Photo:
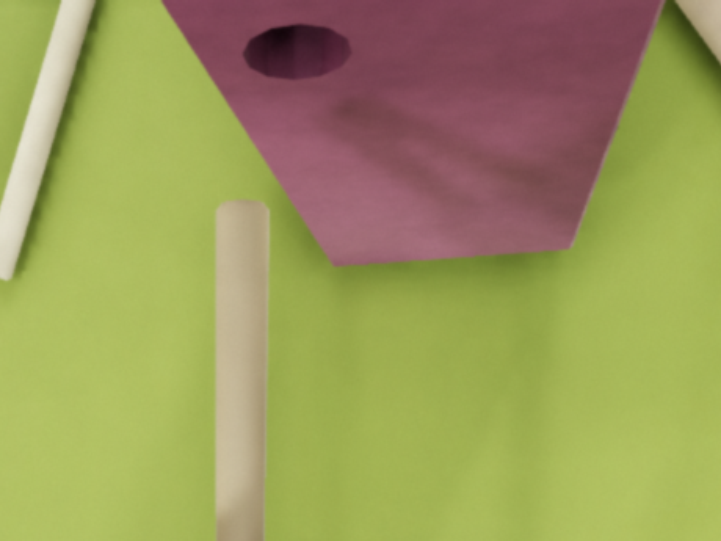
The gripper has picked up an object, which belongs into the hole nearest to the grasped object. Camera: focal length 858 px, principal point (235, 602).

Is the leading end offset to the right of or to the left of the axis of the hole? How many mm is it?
Left, 4 mm
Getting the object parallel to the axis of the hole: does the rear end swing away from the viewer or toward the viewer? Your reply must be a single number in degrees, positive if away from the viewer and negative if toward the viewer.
-7
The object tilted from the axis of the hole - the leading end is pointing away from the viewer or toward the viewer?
Toward
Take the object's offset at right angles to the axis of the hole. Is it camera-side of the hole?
No.
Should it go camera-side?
Yes.
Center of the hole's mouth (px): (296, 53)
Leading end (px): (242, 203)
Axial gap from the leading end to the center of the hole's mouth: 10 mm
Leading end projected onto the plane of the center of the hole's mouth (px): (242, 67)
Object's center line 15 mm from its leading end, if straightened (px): (242, 399)
